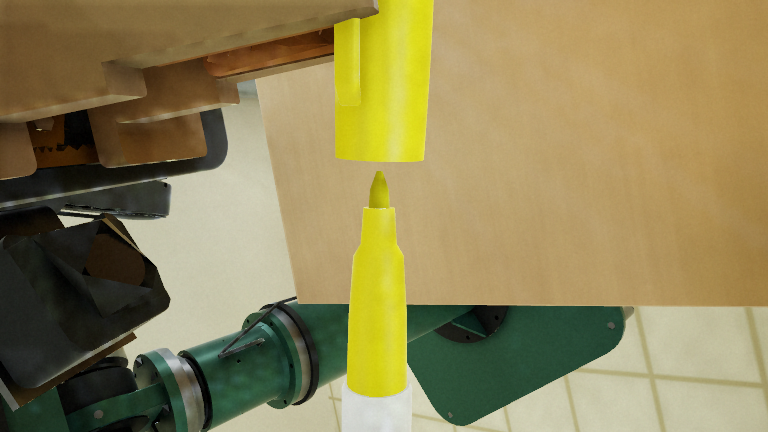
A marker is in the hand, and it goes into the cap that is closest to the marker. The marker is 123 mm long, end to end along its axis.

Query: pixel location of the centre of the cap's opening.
(379, 158)

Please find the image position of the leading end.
(379, 171)

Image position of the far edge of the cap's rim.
(379, 155)

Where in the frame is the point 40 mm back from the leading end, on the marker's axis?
(376, 404)

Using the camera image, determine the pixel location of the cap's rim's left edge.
(340, 156)

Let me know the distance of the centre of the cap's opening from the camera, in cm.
7.0 cm

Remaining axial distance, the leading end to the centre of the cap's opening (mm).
2.5 mm

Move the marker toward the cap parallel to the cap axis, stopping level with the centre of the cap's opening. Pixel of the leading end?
(380, 155)

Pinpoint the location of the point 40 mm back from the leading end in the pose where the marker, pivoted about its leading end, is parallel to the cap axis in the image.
(372, 393)

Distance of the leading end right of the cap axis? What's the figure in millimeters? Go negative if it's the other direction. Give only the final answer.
0.1

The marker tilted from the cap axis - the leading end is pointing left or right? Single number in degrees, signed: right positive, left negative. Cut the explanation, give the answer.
-1.1

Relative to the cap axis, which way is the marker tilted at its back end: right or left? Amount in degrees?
right, 1.1°

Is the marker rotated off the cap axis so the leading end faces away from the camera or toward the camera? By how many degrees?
away, 5.2°

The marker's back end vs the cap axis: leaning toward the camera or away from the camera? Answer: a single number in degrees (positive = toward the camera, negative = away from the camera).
5.2

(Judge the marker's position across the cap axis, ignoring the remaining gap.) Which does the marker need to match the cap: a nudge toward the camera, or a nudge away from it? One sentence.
It needs a nudge toward the camera.
